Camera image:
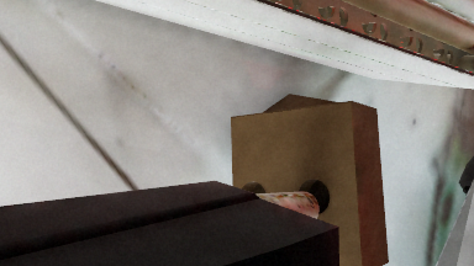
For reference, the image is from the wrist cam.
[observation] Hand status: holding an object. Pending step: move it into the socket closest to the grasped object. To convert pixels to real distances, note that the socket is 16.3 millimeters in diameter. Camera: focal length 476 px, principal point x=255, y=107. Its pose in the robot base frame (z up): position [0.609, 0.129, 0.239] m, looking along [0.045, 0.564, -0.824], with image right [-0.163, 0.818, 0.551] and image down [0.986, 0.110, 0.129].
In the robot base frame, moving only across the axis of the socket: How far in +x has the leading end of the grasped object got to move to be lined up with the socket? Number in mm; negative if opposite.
-4.9
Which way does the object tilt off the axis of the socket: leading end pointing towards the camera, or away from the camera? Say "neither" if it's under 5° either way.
neither
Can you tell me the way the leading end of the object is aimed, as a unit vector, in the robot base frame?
[0.07, 0.93, -0.37]
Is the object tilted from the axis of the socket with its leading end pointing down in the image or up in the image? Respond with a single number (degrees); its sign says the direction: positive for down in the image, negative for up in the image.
0
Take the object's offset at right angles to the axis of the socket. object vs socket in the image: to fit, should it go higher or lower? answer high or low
high
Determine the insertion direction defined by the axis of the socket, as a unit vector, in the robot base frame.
[0.06, 0.93, -0.36]
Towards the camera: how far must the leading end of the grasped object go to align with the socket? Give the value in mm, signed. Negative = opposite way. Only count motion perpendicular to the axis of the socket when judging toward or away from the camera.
1.5
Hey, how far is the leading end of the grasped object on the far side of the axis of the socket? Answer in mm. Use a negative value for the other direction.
1.5
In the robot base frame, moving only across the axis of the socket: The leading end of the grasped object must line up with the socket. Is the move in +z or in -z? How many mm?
-z, 0.3 mm
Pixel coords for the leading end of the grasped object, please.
x=304, y=208
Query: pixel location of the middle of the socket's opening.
x=313, y=196
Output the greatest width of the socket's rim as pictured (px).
36 px
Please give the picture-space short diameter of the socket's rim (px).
32 px
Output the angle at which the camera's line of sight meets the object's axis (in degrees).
27°
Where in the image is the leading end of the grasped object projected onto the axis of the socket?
x=305, y=197
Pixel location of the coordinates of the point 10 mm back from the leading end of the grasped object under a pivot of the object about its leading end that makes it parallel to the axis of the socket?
x=293, y=209
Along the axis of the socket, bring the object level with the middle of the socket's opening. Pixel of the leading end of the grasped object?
x=311, y=207
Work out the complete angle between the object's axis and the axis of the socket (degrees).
1°
